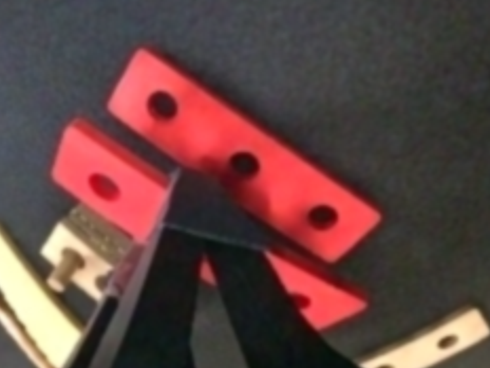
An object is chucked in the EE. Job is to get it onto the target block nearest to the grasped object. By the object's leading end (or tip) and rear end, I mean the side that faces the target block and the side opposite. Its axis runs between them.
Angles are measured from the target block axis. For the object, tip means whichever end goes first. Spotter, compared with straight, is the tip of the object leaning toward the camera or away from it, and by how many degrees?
Toward the camera, 13.3°

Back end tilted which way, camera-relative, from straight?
Away from the camera.

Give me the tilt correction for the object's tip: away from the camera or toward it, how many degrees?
Away from the camera, 13.3°

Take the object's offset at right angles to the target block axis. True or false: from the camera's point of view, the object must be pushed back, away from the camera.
False
